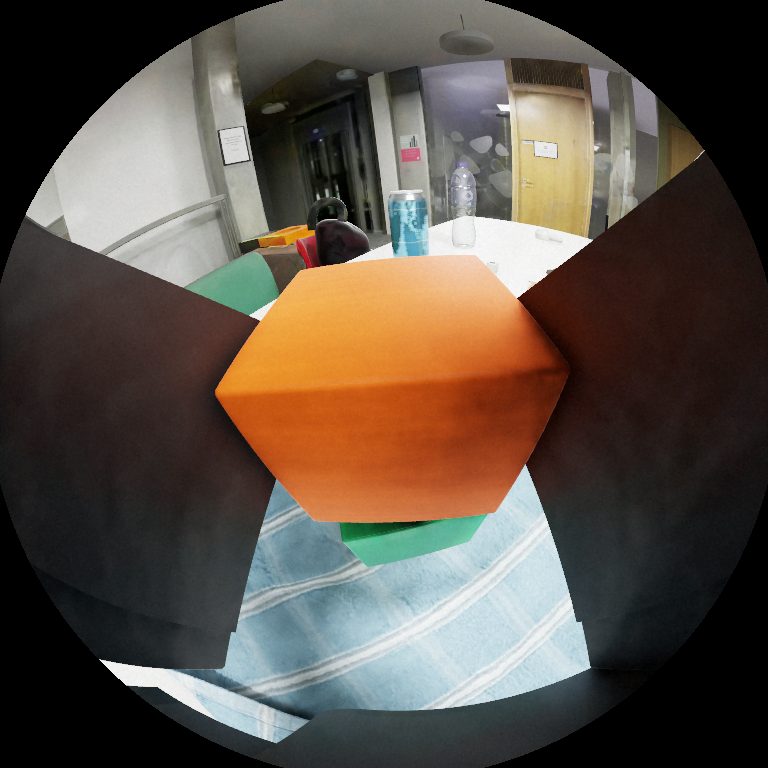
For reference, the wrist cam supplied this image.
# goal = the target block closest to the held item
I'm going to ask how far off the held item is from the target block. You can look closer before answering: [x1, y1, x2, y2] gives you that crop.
[220, 220, 640, 640]
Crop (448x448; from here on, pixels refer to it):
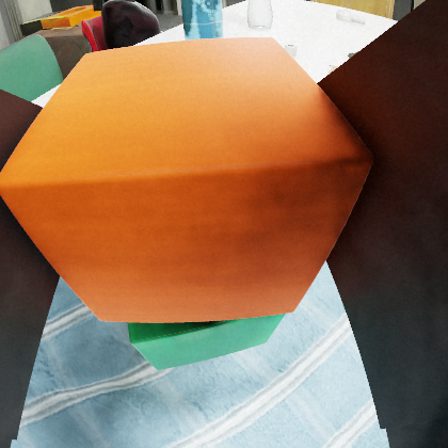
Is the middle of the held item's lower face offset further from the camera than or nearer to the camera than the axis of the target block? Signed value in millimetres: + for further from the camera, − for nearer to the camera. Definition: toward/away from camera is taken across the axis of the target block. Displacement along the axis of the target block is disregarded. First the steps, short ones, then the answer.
Bottom at (193, 241), target block at (194, 255)
Gap along the axis ≈ 11.1 mm
Pushed straight on, it lands at (195, 260)
Its miss has a component of 5.3 px nearer to the camera
Scale that way ≈ 2.6 px/mm
Offset = 5.3 / 2.6 = 2.0 mm
So: -2.0
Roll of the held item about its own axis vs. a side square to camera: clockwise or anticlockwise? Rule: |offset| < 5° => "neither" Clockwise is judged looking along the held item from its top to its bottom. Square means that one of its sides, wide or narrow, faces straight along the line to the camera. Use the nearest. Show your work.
Across its bottom, its midline runs from (111, 244) to (277, 234)
Square to the camera, that would run from (110, 247) to (276, 231)
So it's rolled about 3° clockwise
So: neither
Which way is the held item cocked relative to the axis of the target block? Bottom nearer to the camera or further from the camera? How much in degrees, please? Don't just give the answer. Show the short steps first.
If it were straight, the held item would be seen about 35° from end-on
It's seen about 34° from end-on
Its top leans 35 - 34 = 1° nearer to the camera, so its bottom points further from the camera
So: Further, 1°
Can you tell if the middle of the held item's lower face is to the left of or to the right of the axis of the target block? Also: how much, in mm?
Right, 0.1 mm
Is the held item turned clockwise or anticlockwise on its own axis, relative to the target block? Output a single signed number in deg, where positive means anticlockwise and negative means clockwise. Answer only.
-12
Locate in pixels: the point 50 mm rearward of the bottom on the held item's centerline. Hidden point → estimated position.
(177, 77)
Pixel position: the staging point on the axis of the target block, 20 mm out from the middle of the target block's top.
(191, 217)
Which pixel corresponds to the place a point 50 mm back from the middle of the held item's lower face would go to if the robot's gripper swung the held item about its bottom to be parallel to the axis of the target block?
(176, 77)
